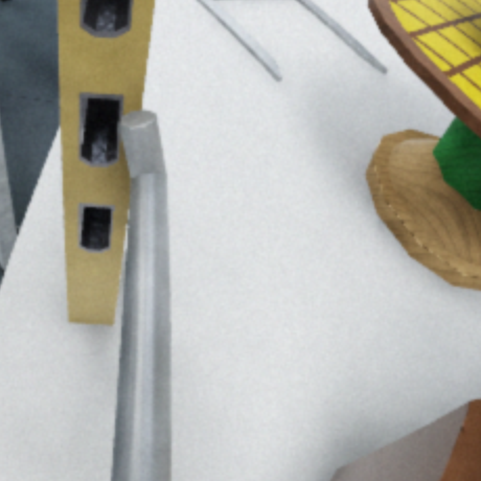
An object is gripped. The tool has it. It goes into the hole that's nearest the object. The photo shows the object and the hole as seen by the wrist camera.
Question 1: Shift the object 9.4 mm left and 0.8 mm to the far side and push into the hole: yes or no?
No. Tilt the object's tail end 12.1 degrees to the far side, pivoting on its leading end. Turn it 15.2 degrees clockwise, as seen from its tail end. Then make that move, and slide it straight in.

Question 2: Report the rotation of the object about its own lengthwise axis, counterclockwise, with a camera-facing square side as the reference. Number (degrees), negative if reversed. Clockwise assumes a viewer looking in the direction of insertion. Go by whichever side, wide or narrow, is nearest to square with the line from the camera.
10.2

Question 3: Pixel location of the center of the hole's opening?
[99, 132]

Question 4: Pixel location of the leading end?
[145, 147]

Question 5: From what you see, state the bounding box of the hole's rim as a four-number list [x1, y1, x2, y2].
[80, 97, 120, 163]

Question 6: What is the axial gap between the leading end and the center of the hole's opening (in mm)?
4.7

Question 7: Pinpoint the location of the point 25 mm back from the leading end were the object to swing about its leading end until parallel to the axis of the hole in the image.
[145, 247]

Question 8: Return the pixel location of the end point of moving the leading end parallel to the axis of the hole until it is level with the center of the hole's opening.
[145, 131]
